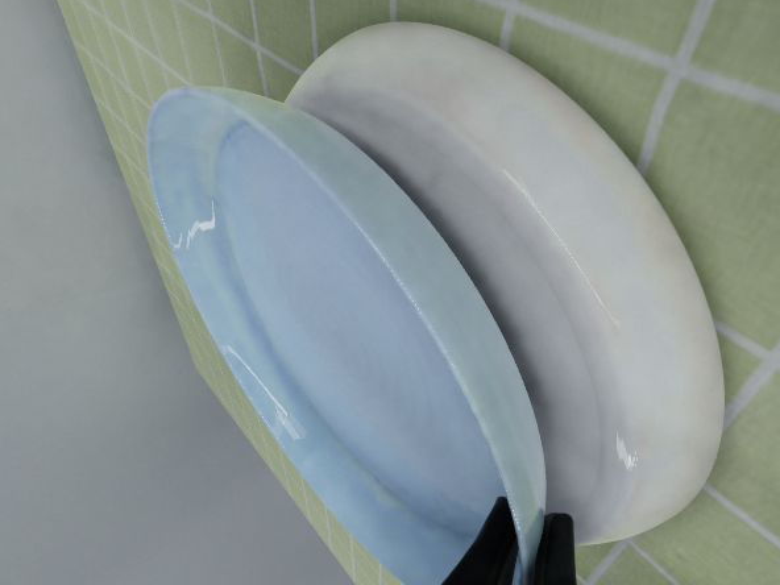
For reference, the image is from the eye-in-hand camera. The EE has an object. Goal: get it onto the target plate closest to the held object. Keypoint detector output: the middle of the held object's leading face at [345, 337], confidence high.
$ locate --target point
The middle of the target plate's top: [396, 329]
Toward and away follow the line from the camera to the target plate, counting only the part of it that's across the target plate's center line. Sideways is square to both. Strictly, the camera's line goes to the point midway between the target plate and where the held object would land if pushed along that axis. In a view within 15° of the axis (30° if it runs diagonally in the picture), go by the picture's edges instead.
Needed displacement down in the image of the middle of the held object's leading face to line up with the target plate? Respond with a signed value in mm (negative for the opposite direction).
7.2
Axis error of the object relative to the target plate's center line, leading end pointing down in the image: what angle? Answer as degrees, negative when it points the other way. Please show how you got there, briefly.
Leading end at [345, 337]
20 mm back along its center line: [297, 368]
If it were straight, that would be at [297, 367]
The difference has a component of 1.4 px down in the image
At about 3.07 px/mm, that's 1.4 / 3.07 = 0.5 mm
Its tail end leans asin(0.5 / 20) = 1° that way, so its leading end points up in the image
So: -1
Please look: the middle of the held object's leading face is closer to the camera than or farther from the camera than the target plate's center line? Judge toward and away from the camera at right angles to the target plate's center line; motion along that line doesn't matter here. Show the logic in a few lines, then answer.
Leading end at [345, 337], target plate at [396, 329]
Gap along the axis ≈ 12.0 mm
Pushed straight on, it lands at [372, 319]
Its miss has a component of 15.0 px farther from the camera
Scale that way ≈ 1.24 px/mm
Offset = 15.0 / 1.24 = 12.1 mm
So: farther
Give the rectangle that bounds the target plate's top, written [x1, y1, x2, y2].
[262, 83, 620, 544]
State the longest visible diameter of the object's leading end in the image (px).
516 px
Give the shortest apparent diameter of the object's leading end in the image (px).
206 px
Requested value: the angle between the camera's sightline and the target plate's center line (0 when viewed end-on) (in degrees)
64 deg
